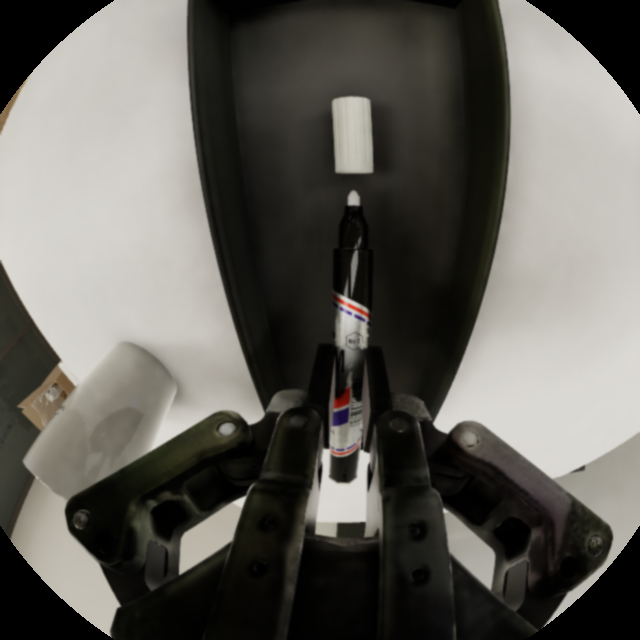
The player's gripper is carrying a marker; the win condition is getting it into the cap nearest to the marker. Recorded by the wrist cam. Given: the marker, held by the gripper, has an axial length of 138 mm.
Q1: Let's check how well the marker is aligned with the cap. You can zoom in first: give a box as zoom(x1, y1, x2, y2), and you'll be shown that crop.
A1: zoom(290, 150, 430, 290)
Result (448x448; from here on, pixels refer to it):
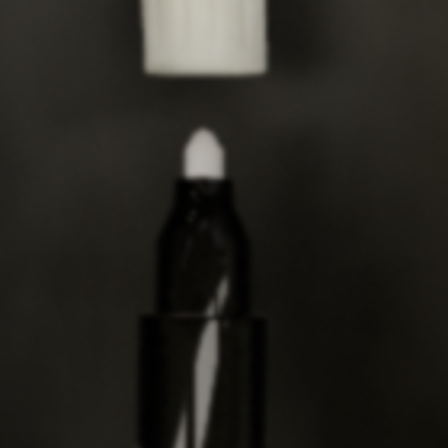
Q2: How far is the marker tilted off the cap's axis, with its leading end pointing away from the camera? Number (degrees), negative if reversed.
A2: 18
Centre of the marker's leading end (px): (203, 128)
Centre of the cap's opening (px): (206, 72)
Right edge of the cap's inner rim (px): (257, 72)
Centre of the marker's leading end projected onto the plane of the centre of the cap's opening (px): (201, 74)
